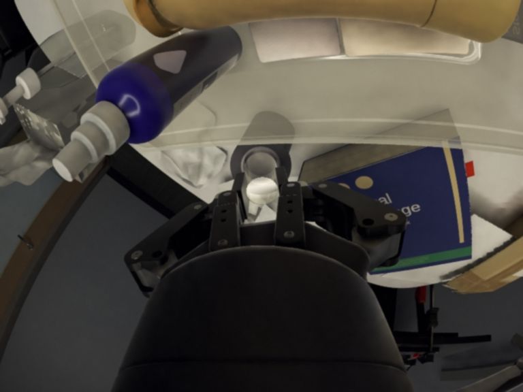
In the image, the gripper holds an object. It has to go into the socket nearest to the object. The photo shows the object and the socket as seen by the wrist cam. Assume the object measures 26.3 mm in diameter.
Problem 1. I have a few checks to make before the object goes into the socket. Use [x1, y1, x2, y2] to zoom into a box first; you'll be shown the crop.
[220, 110, 320, 210]
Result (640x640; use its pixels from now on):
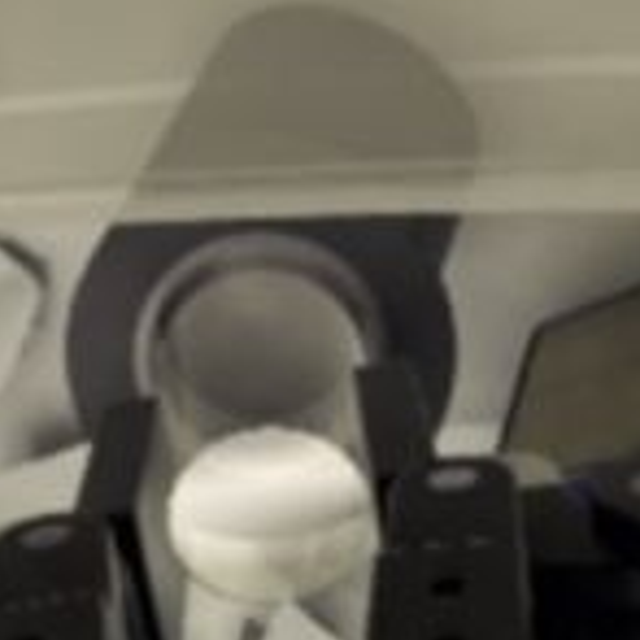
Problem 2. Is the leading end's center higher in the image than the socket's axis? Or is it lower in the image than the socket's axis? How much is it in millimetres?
higher, 0.3 mm
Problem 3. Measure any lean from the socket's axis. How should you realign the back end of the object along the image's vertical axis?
Tilt it up
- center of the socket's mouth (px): (261, 357)
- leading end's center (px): (260, 364)
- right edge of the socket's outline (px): (375, 358)
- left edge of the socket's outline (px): (146, 358)
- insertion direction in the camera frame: [0.00, -0.36, 0.93]
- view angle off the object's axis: 25°
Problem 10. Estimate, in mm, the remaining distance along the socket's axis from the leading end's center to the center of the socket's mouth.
Can't tell exactly when looking along the axis: probably 0 to 7 mm. A side view would settle it.
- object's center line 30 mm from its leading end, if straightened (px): (260, 429)
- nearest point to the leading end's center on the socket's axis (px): (261, 366)
